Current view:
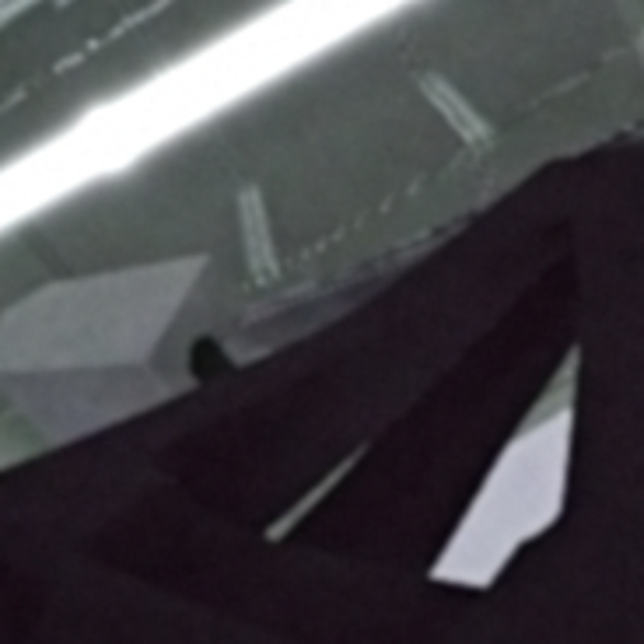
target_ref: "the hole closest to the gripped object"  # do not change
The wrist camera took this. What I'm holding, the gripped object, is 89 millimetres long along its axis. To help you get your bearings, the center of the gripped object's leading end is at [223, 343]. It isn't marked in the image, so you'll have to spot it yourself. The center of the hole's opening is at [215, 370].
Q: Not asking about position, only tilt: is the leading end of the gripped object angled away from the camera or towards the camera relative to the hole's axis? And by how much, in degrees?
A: towards, 15 degrees
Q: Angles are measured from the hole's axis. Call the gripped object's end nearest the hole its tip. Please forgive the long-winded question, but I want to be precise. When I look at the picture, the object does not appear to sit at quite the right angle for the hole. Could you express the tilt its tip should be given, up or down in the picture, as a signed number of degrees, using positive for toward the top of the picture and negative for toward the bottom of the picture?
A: +13°
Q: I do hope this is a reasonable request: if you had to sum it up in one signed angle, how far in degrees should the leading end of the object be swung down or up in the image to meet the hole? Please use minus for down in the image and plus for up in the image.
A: +13°
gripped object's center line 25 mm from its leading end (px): [384, 278]
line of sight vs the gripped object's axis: 64 degrees
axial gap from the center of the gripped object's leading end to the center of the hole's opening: 3.1 mm
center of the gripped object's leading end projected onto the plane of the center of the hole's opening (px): [207, 345]
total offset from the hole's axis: 3.9 mm
